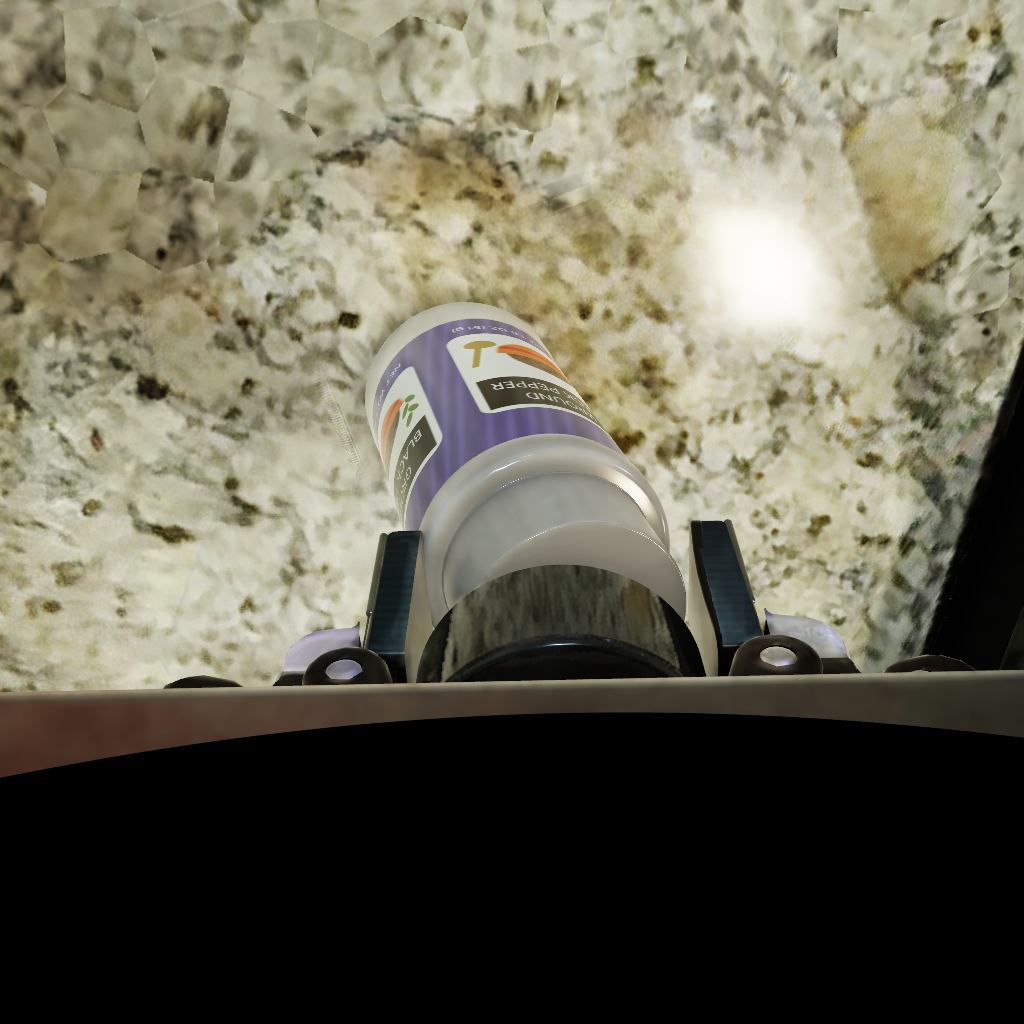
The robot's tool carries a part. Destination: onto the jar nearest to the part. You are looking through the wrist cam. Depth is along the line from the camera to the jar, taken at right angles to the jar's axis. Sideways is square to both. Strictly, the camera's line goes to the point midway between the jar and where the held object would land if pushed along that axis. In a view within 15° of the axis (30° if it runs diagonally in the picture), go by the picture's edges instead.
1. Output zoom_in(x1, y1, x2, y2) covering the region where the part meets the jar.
zoom_in(180, 434, 770, 1024)
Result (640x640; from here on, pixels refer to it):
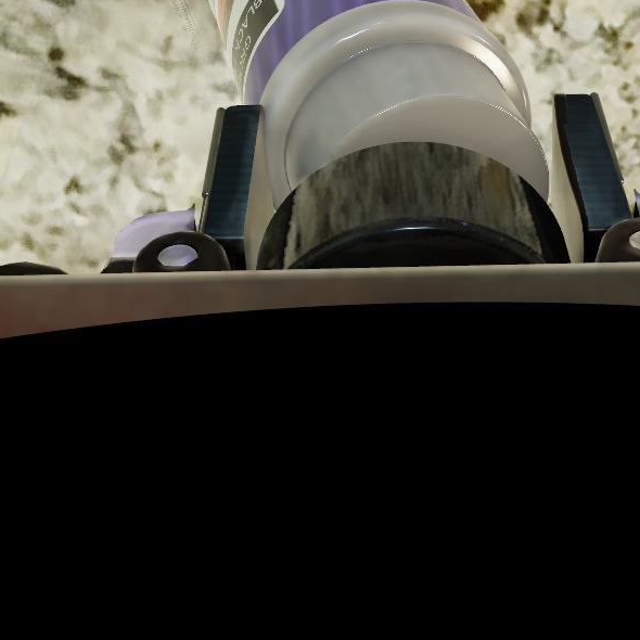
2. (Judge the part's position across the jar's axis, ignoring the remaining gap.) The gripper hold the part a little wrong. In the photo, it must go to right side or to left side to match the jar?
Right side
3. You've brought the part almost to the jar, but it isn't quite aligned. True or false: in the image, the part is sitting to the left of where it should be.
True
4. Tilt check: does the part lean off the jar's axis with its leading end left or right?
Right
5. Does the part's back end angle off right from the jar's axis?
No
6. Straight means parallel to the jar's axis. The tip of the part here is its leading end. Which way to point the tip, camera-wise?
Toward the camera.
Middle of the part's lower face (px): (412, 280)
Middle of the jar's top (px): (430, 206)
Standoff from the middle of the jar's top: 0.014 m
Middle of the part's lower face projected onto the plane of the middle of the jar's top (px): (388, 225)
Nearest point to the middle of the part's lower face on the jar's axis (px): (457, 260)
